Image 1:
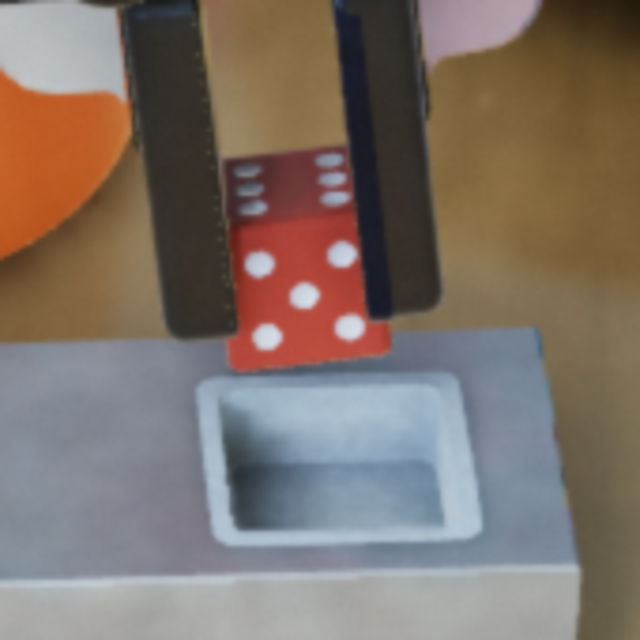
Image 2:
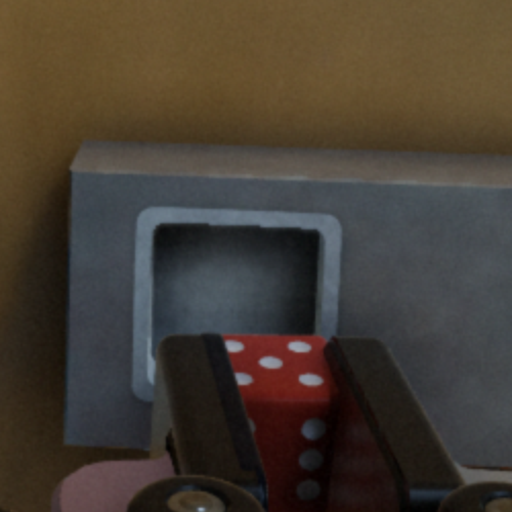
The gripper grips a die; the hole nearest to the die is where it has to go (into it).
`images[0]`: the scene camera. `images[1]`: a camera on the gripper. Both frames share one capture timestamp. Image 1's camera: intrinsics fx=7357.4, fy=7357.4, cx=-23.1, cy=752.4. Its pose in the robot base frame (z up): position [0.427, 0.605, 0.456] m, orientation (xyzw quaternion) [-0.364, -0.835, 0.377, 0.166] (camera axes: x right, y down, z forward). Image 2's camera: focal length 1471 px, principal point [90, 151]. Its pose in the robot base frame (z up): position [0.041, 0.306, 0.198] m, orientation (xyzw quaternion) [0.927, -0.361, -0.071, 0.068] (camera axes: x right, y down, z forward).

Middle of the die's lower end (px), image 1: [306, 329]

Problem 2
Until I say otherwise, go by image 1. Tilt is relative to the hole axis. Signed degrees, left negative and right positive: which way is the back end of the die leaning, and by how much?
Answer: -7°
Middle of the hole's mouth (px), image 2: [235, 309]
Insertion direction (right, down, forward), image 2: [0.08, -0.18, 0.98]
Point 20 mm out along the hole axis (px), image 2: [237, 360]
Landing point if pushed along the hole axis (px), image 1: [303, 413]

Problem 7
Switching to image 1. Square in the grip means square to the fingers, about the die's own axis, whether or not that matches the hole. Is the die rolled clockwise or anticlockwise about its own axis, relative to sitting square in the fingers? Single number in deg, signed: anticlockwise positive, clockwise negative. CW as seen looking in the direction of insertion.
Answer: 2
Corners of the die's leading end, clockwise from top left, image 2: [195, 330], [327, 331], [316, 446], [189, 445]
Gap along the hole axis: 10.1 mm
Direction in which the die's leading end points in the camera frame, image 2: [-0.03, -0.34, 0.94]

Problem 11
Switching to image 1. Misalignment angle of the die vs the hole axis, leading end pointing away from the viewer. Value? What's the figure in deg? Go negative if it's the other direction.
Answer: -9

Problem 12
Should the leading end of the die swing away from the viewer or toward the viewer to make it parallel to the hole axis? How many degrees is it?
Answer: 9° away

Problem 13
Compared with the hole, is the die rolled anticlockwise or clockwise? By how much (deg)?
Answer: 1° clockwise
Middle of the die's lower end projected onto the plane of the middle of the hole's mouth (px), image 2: [254, 362]

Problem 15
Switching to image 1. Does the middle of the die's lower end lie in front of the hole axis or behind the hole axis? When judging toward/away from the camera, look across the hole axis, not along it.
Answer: Behind
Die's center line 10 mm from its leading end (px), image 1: [296, 235]
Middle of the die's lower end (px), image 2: [257, 389]
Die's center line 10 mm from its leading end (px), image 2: [269, 433]
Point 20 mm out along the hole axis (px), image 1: [345, 288]
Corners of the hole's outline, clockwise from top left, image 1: [215, 390], [439, 383], [462, 526], [233, 533]
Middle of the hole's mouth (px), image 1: [337, 457]
